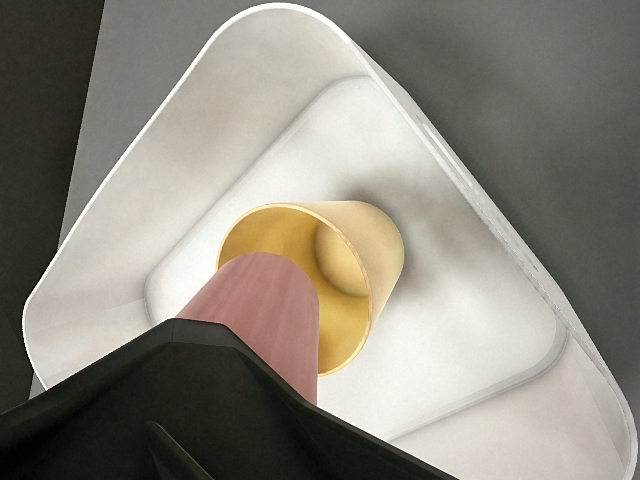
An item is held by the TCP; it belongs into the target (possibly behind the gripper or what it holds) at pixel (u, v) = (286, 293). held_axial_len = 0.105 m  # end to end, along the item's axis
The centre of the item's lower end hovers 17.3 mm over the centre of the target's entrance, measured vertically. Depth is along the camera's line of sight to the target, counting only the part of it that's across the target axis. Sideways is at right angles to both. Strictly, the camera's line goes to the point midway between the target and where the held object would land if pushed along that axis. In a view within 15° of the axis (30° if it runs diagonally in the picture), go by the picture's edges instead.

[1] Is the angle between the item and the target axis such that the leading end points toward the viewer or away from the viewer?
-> Away
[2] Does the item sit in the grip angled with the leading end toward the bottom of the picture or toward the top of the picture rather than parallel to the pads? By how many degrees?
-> 0°
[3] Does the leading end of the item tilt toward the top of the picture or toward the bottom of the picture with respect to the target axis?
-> Up
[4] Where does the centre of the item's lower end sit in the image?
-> (262,307)
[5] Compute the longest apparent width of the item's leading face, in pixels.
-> 115 px
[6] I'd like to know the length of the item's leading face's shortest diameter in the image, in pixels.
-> 108 px
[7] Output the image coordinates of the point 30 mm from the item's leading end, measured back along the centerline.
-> (248,340)
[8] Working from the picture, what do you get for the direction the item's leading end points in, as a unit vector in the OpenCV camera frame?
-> [0.01, -0.19, 0.98]
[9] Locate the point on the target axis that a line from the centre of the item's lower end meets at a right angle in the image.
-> (262,308)
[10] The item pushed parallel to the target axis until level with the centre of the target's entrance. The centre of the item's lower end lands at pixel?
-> (285,292)
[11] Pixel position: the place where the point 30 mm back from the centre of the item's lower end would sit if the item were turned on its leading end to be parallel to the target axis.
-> (209,340)
